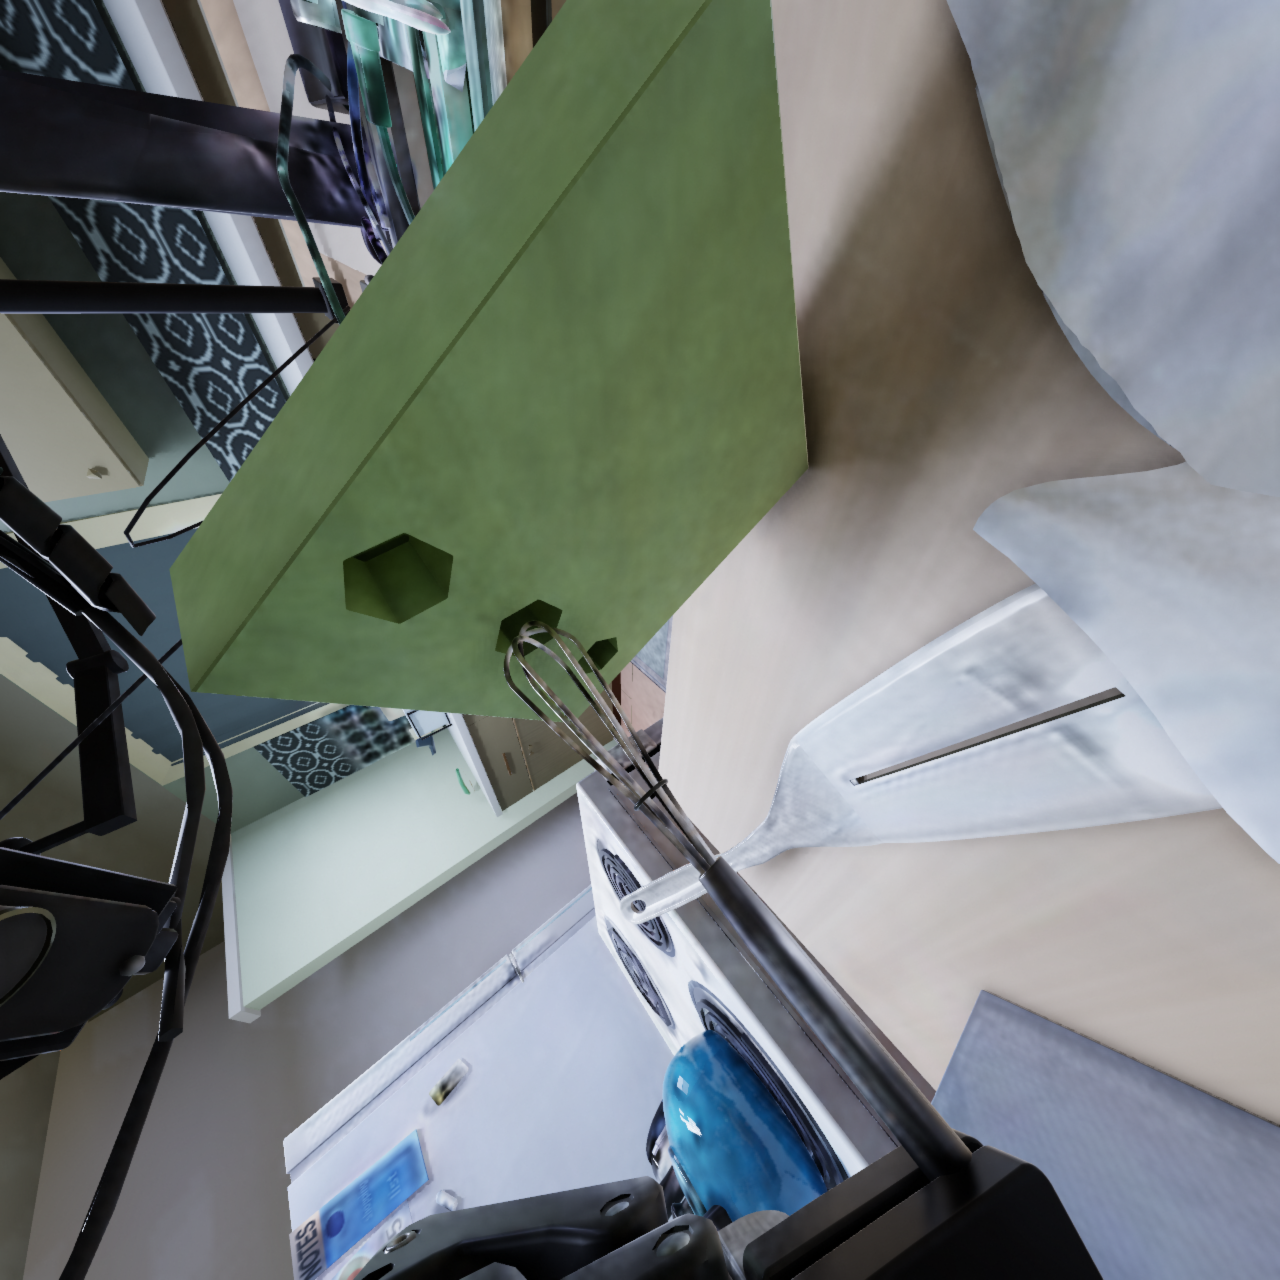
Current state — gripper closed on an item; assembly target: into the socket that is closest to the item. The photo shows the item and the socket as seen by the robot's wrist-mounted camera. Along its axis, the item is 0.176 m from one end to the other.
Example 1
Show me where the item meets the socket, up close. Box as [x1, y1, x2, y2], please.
[410, 530, 740, 860]
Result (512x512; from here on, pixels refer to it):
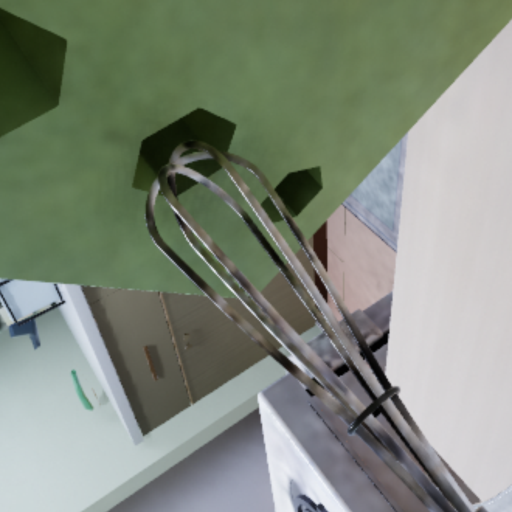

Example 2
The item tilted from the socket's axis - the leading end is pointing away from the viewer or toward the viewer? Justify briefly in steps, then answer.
Leading end at [171, 158]
50 mm back along its center line: [384, 424]
If it were straight, that would be at [375, 426]
The difference has a component of 5.1 px away from the viewer
At about 1.37 px/mm, that's 5.1 / 1.37 = 3.7 mm
Its back end leans asin(3.7 / 50) = 4° that way, so its leading end points toward the viewer
Final answer: toward

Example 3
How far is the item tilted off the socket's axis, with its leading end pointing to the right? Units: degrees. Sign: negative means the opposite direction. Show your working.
Leading end at [171, 158]
50 mm back along its center line: [384, 424]
If it were straight, that would be at [375, 426]
The difference has a component of 8.2 px to the right
At about 8.44 px/mm, that's 8.2 / 8.44 = 1.0 mm
Its back end leans asin(1.0 / 50) = 1° that way, so its leading end points to the left
Final answer: -1

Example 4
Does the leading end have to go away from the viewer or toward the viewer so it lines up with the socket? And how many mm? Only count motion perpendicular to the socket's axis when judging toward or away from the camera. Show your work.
Leading end at [171, 158], socket at [185, 155]
Gap along the axis ≈ 3.3 mm
Pushed straight in, it lands at [160, 145]
Its miss has a component of 22.4 px toward the viewer
Scale that way ≈ 3.95 px/mm
Offset = 22.4 / 3.95 = 5.7 mm
Final answer: away, 5.7 mm

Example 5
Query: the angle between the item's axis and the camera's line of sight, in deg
56 degrees

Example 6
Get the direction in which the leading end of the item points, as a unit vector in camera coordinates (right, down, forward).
[-0.64, -0.67, 0.38]

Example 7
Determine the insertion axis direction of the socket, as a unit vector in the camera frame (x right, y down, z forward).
[-0.62, -0.64, 0.45]

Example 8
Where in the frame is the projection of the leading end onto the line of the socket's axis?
[195, 167]
